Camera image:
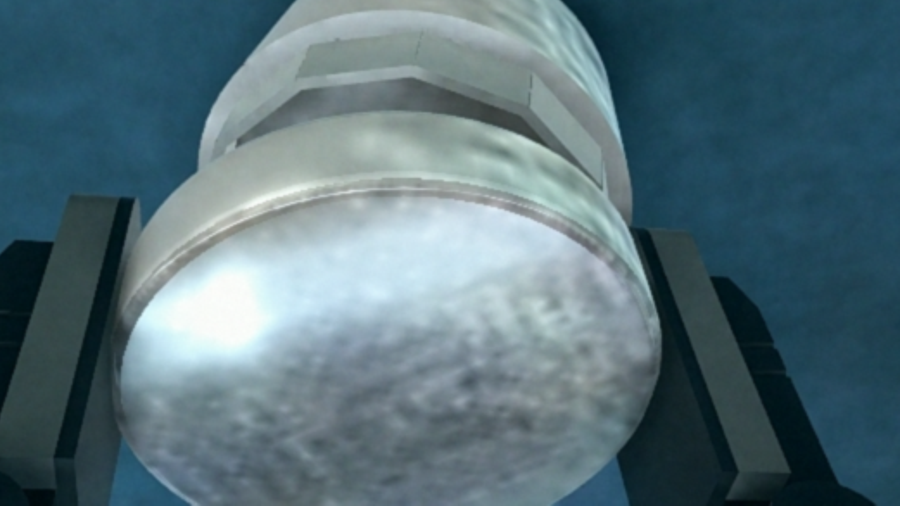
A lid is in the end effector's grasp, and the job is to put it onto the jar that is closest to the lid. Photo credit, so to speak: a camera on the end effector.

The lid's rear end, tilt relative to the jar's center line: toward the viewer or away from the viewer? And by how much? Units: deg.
1 degree away

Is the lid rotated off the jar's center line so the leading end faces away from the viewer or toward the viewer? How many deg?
1 degree toward

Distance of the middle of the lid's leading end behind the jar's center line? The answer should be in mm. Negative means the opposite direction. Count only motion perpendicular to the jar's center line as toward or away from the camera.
0.2
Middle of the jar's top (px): [402, 250]
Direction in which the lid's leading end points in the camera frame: [-0.09, -0.63, 0.77]
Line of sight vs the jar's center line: 40 degrees
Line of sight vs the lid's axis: 46 degrees
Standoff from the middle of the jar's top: 11.3 mm
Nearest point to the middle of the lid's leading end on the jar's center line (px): [387, 314]
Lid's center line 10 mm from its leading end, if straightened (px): [371, 381]
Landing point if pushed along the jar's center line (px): [401, 252]
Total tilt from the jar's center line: 12 degrees
